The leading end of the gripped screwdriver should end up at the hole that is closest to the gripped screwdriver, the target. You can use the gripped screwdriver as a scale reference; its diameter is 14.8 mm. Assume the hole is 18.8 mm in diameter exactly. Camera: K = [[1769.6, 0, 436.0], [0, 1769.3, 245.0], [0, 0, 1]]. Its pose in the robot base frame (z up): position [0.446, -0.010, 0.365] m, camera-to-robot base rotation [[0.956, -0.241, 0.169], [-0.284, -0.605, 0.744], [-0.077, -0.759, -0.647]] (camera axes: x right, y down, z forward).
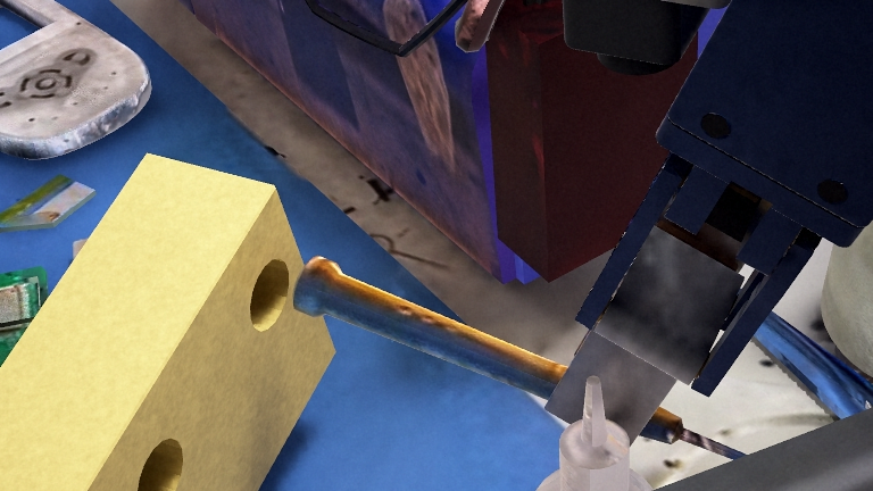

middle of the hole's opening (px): [269, 294]
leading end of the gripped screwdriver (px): [302, 281]
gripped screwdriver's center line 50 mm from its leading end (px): [483, 353]
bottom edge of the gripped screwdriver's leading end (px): [291, 309]
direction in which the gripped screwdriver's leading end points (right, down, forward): [-0.91, -0.35, 0.24]
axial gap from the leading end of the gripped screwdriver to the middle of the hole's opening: 8 mm
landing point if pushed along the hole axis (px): [276, 274]

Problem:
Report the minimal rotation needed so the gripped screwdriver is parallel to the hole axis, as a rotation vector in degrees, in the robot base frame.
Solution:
[-7, -8, -1]

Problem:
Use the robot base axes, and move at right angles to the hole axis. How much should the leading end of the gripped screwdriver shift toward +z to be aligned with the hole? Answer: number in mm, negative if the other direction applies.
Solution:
-4

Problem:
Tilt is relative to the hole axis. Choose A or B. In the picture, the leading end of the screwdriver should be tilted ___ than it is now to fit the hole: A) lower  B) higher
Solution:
A

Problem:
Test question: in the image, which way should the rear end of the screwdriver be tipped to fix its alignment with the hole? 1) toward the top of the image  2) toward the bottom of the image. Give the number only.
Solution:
1

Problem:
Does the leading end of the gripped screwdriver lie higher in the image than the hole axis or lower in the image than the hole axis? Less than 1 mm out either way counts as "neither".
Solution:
higher

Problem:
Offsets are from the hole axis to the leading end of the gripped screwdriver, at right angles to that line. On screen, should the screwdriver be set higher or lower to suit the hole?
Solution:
lower

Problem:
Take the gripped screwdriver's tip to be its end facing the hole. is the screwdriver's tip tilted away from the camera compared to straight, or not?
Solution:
no

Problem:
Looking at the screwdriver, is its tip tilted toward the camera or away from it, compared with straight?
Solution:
toward

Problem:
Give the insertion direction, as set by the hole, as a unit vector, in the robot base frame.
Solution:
[-0.74, 0.68, 0.00]
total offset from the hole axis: 6 mm
